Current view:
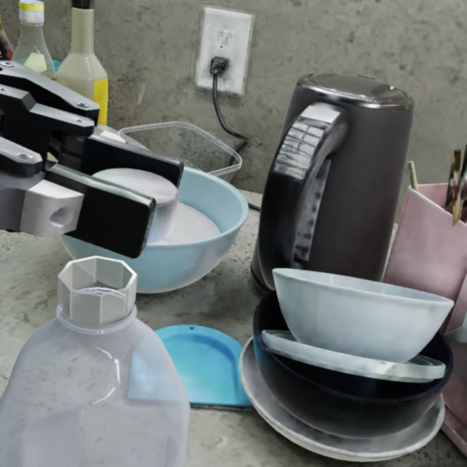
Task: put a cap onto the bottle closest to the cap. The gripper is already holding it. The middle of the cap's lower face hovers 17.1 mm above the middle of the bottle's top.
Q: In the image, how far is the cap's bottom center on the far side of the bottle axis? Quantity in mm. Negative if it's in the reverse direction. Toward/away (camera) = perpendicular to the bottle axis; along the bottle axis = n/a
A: +11
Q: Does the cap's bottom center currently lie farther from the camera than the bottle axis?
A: Yes
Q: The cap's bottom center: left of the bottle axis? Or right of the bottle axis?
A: Right
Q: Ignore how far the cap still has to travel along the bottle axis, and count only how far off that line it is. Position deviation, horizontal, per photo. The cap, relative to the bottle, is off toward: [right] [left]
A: Right
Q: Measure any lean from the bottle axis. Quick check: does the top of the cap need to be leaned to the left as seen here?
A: Yes.
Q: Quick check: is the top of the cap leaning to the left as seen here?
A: No.
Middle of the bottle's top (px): (98, 275)
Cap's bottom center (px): (128, 222)
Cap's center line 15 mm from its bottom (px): (133, 186)
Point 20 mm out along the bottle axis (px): (100, 226)
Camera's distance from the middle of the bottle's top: 23.3 cm
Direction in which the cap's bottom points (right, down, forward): [-0.18, 0.87, 0.46]
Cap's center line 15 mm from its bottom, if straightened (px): (130, 185)
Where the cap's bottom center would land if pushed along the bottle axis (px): (126, 261)
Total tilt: 3°
